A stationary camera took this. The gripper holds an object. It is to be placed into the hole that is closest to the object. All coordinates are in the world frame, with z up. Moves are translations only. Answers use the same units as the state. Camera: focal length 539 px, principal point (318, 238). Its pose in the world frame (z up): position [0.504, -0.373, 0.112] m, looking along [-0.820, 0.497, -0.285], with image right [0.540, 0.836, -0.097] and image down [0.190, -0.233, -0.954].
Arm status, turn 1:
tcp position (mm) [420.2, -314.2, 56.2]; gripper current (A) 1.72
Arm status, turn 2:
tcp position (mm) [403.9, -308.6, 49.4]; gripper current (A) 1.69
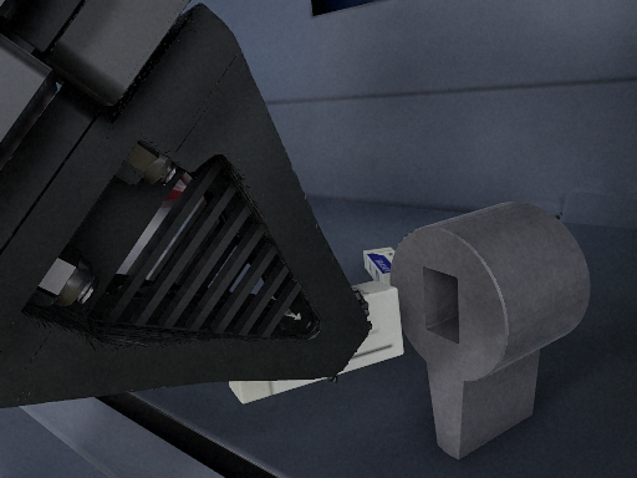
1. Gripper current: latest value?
1.69 A
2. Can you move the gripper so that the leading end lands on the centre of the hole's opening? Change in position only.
[-2.3, 19.8, -3.9]
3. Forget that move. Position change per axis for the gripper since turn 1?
[-16.3, 5.6, -6.8]
